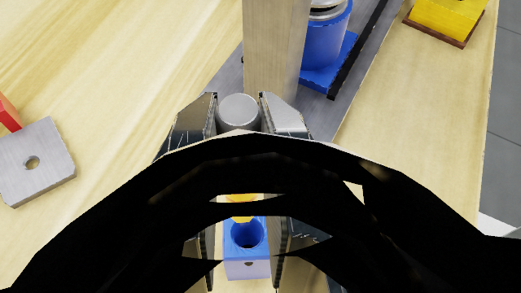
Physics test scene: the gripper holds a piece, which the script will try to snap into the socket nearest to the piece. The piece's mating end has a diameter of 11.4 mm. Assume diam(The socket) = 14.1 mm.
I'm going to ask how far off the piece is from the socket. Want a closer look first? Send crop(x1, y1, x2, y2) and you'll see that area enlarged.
crop(190, 180, 290, 280)
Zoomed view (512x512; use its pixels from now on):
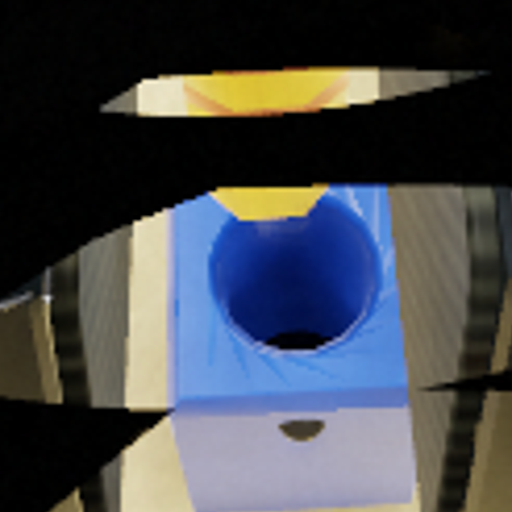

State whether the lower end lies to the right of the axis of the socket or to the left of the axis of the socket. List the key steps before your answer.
Lower end at (267, 149), socket at (295, 271)
Gap along the axis ≈ 31.1 mm
Pushed straight in, it lands at (274, 272)
Its miss has a component of 21.0 px to the left
Scale that way ≈ 10.92 px/mm
Offset = 21.0 / 10.92 = 1.9 mm
Final answer: left

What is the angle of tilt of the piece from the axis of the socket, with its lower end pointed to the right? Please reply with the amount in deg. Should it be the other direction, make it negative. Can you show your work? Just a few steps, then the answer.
Lower end at (267, 149)
10 mm back along its center line: (265, 98)
If it were straight, that would be at (265, 99)
The difference has a component of 0.6 px to the right
At about 13.68 px/mm, that's 0.6 / 13.68 = 0.0 mm
Its top leans asin(0.0 / 10) = 0° that way
Final answer: 0

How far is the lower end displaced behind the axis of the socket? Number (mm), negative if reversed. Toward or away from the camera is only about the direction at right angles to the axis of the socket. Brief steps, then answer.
Lower end at (267, 149), socket at (295, 271)
Gap along the axis ≈ 31.1 mm
Pushed straight in, it lands at (274, 272)
Its miss has a component of 0.3 px toward the viewer
Scale that way ≈ 10.67 px/mm
Offset = 0.3 / 10.67 = 0.0 mm
Final answer: 0.0

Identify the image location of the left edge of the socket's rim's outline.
(213, 275)
